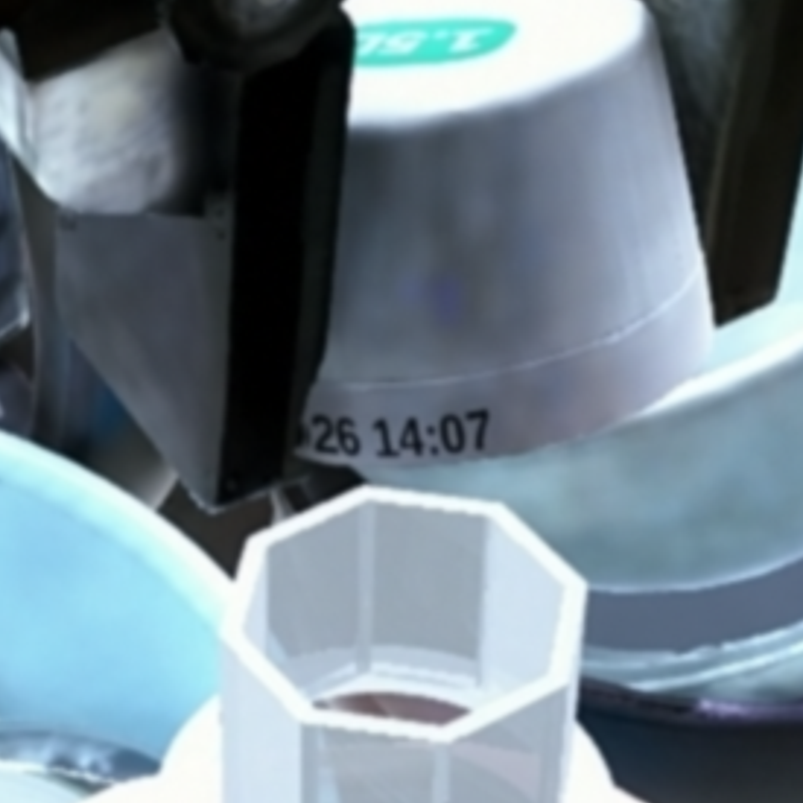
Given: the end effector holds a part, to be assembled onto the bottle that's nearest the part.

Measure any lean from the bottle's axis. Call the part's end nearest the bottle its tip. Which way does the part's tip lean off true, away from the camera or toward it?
Toward
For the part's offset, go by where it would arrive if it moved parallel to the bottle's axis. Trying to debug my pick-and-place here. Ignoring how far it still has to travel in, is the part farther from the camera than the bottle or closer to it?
Farther
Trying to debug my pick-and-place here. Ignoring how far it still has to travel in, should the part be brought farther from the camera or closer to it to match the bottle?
Closer
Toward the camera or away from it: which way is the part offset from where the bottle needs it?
Away
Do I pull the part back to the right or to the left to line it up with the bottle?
left
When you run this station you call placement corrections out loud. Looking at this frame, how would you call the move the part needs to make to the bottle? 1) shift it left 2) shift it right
1
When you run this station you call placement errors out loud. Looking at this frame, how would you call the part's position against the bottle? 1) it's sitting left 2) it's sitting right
2
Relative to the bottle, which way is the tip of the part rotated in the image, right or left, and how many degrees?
Right, 11.2 degrees
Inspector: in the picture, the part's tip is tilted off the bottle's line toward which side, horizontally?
Right
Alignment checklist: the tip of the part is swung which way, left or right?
right
